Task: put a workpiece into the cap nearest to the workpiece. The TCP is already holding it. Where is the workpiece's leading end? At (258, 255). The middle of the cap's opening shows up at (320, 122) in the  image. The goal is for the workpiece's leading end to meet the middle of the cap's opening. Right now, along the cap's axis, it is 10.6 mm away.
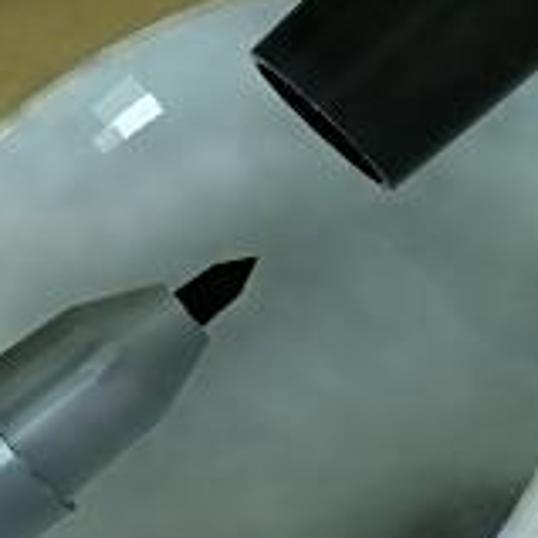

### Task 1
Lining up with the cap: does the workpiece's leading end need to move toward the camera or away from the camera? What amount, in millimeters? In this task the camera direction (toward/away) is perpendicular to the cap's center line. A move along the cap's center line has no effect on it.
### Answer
Hard to tell from this view: probably between 7.0 mm toward and 6.0 mm away. A closer look or another angle would help.
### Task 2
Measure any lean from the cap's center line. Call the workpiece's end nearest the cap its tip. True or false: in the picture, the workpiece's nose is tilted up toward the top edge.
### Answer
False
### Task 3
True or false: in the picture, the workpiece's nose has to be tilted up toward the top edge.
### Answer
True
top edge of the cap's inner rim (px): (256, 60)
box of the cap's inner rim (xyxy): [257, 61, 383, 183]
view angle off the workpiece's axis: 88°
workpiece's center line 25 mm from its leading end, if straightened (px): (29, 466)
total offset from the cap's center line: 5.1 mm
